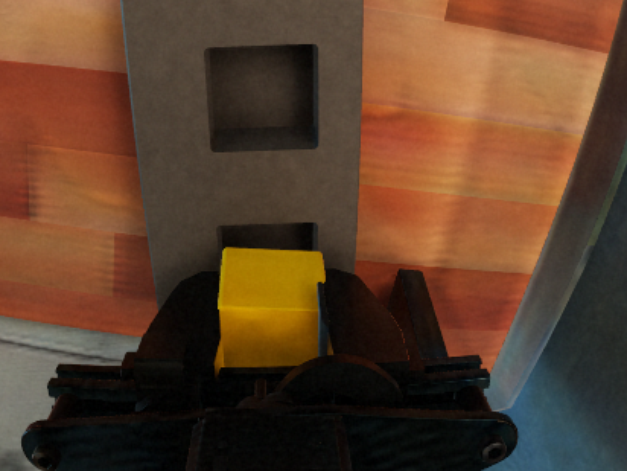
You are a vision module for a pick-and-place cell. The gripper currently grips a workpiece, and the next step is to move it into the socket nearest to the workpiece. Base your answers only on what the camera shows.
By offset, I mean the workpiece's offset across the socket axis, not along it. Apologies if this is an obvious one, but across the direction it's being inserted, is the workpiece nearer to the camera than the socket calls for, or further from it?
further
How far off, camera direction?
4.4 mm too far from the camera.
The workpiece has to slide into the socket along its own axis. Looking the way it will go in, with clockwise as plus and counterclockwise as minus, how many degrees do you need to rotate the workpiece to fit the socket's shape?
-5°
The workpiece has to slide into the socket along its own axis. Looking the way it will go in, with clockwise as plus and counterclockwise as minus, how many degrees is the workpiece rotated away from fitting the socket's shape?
+5°
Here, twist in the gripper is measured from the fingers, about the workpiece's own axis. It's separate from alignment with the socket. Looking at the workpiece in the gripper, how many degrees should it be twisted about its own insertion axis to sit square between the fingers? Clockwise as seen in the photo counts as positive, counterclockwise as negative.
-5°
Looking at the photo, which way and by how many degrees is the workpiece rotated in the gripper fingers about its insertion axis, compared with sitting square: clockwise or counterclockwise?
clockwise, 5°
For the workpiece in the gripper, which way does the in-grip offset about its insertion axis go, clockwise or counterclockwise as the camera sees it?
clockwise
